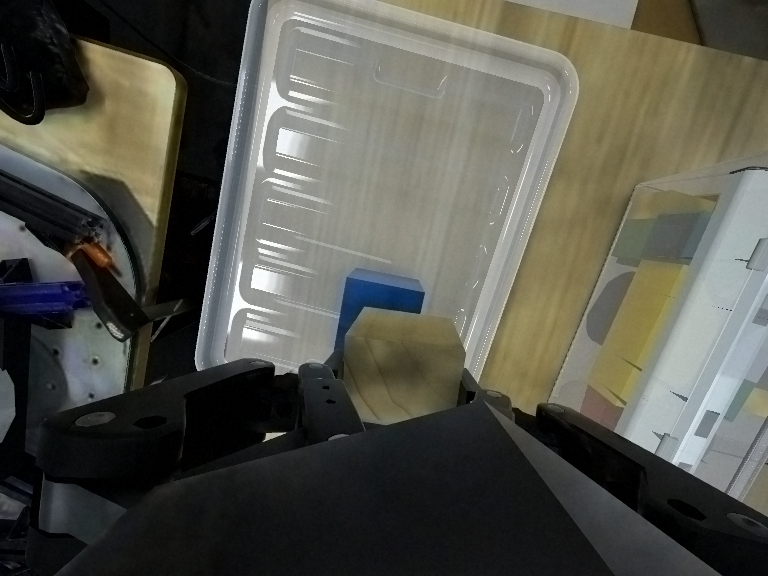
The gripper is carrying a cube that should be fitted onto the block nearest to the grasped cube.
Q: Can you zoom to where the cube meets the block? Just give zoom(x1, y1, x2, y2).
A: zoom(280, 260, 480, 460)
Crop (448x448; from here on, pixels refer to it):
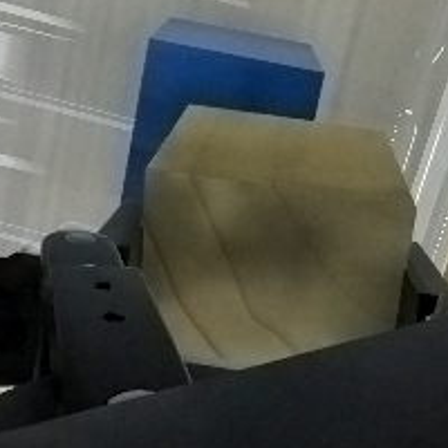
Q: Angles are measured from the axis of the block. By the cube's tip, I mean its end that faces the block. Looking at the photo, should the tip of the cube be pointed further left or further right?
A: It should be pointed further left.
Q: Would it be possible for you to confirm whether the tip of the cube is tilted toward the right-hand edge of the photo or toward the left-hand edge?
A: It is tilted toward the right-hand edge.
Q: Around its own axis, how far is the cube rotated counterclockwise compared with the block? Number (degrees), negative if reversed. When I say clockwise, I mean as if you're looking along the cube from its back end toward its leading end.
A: 4.4
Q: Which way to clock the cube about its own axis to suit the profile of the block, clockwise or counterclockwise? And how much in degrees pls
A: Clockwise, 4.4 deg
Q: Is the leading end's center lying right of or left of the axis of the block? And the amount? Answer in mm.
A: Right, 15.5 mm
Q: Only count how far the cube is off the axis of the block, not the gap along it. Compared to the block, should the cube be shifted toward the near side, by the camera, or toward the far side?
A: Toward the near side, 10.9 mm.
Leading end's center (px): x=273, y=212
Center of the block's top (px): x=220, y=140
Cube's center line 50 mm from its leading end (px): x=262, y=313
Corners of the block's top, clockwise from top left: x=147, y=37, x=326, y=72, x=289, y=238, x=118, y=205
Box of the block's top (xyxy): [118, 37, 326, 238]
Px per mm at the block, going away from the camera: 3.3
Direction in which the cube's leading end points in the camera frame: [0.10, -0.18, 0.98]
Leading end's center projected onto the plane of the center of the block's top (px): x=271, y=177
